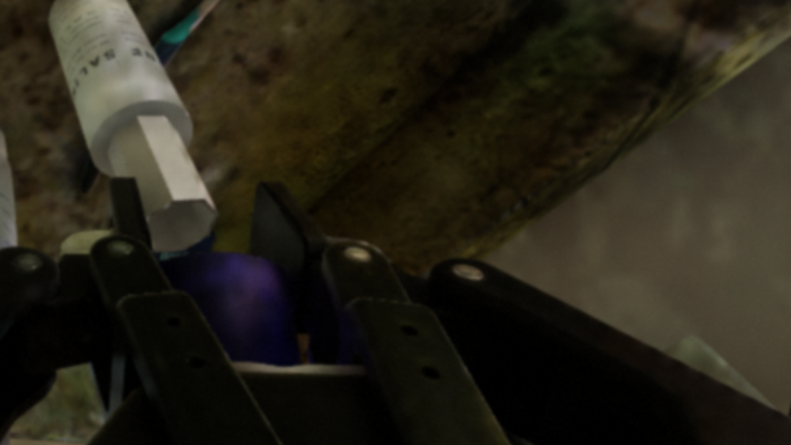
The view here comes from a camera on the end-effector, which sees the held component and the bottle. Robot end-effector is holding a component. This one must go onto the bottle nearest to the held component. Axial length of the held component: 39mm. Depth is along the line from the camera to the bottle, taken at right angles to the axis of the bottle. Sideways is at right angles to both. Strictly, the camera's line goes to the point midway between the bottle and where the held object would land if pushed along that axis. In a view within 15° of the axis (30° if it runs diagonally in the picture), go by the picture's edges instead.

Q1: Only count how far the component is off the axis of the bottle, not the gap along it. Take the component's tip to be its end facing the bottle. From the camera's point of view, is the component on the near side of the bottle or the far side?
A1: The near side.

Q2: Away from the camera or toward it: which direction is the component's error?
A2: Toward the camera.

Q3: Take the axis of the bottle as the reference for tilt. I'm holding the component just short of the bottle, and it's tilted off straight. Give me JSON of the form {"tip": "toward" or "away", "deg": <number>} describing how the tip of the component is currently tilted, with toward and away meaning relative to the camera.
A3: {"tip": "toward", "deg": 9}

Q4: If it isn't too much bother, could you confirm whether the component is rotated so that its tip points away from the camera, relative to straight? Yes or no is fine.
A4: No

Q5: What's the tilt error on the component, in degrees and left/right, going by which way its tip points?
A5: 17° right
